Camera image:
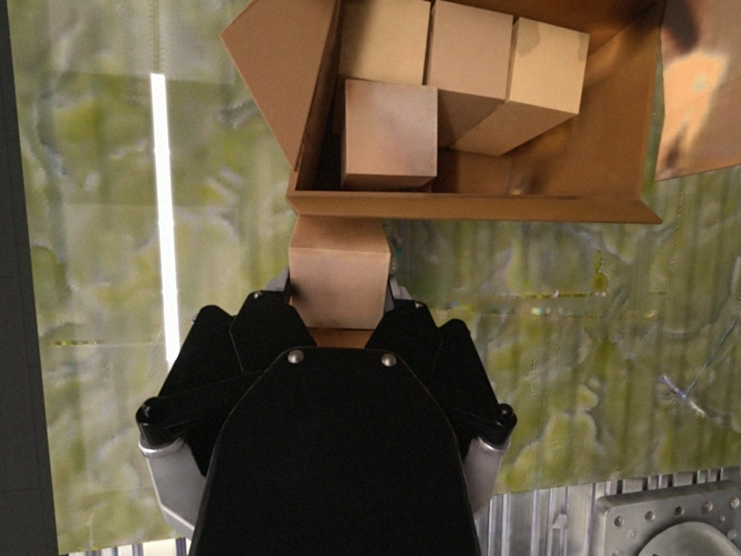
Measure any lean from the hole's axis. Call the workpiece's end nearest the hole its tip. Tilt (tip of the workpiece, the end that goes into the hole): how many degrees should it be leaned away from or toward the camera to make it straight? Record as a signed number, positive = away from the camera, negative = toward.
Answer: -9°
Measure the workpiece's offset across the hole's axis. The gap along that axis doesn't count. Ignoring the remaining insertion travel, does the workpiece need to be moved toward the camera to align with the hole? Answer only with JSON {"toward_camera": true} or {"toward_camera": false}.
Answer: {"toward_camera": false}
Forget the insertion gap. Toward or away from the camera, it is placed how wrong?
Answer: Too much toward the camera
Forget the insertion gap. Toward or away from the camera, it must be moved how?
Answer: Away from the camera
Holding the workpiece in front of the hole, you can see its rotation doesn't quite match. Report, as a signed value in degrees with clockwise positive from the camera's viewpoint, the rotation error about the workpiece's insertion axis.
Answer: +3 degrees
